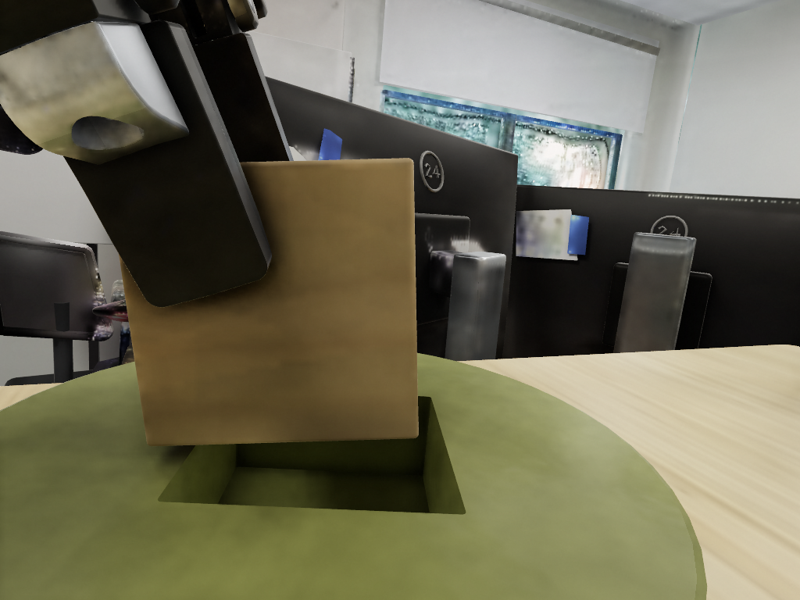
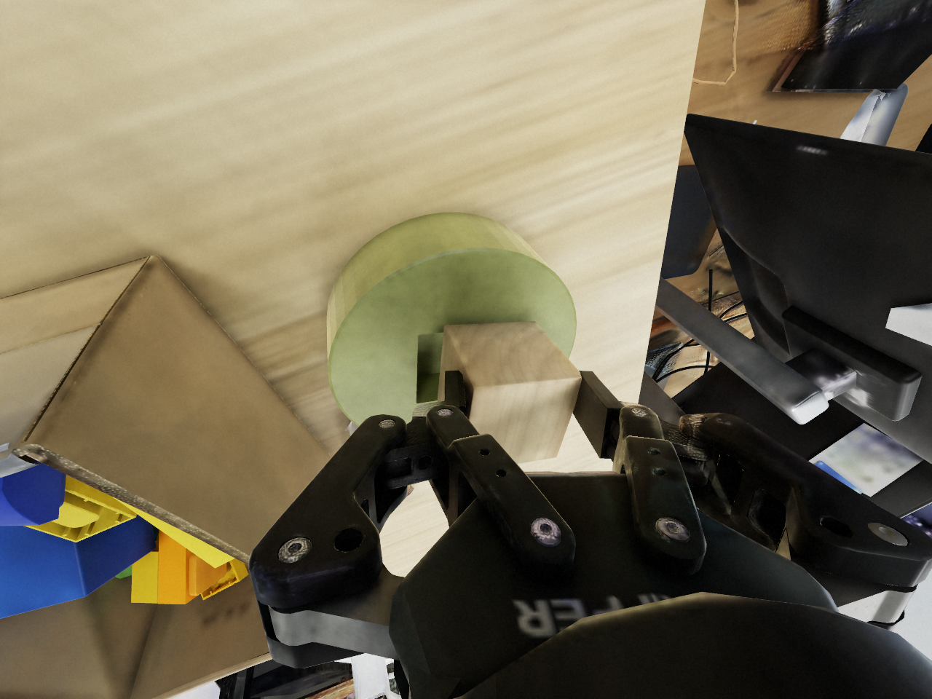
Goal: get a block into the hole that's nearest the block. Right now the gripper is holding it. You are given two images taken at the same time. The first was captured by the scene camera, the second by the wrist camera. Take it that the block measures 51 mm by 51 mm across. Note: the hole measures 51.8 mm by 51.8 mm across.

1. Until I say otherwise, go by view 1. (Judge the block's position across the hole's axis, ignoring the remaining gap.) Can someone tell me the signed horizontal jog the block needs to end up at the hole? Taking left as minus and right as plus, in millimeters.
+5.6 mm

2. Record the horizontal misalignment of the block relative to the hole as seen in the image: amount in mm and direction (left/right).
5.6 mm left

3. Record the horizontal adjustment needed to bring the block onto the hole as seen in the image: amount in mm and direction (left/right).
5.6 mm right

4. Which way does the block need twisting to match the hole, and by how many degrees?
Counterclockwise, 2°

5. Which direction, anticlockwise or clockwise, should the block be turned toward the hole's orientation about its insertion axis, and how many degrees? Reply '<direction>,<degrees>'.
anticlockwise,2

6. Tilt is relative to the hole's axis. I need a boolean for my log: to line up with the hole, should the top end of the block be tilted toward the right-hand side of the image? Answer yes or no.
yes

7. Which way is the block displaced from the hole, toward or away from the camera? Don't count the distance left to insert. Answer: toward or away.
away

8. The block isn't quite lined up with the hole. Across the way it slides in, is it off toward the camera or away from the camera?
away
